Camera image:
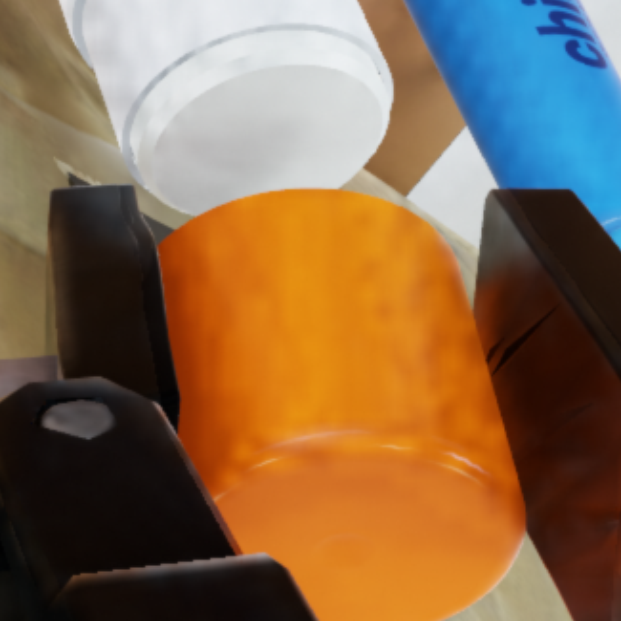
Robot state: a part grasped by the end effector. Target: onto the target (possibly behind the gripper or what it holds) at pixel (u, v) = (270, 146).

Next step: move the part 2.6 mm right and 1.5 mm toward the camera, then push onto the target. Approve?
No. Tilt the part's rear end 8° right and 8° away from the camera, pivoting on its leading end. Then make that move, and guide it straight on.
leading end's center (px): (294, 299)
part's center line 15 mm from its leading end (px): (318, 443)
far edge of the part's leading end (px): (329, 399)
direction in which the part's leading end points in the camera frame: [0.00, -0.67, 0.74]
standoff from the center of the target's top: 15.0 mm
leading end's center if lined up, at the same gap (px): (321, 279)
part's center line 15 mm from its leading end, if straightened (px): (349, 450)
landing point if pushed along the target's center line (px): (245, 166)
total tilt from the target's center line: 11°
